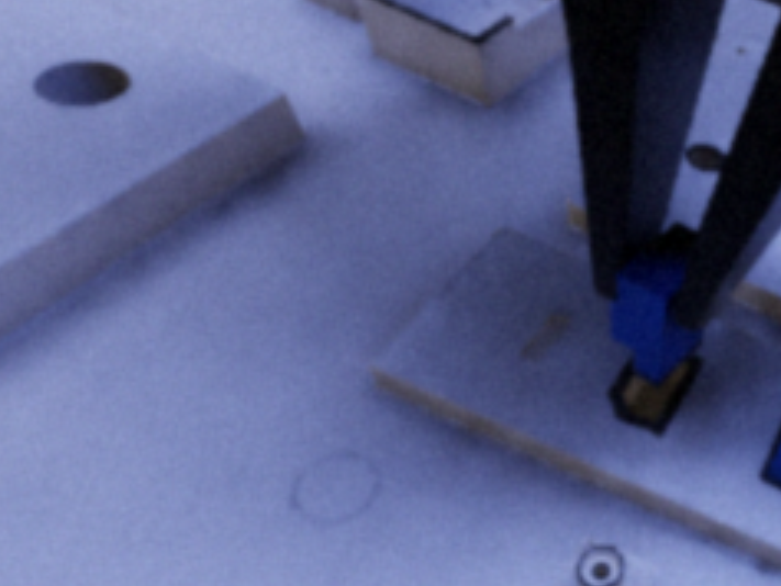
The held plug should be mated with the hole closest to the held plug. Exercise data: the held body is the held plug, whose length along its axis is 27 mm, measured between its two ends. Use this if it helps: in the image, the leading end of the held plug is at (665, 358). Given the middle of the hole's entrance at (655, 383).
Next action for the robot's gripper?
Swing the held plug's upper end 10 degrees nearer to the camera, pivoting on its lower end. Shift the held plug 1.6 mm to the left. Then guide it straight in.
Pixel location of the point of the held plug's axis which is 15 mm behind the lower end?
(668, 305)
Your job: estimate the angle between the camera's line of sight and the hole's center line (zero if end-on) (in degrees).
33 degrees
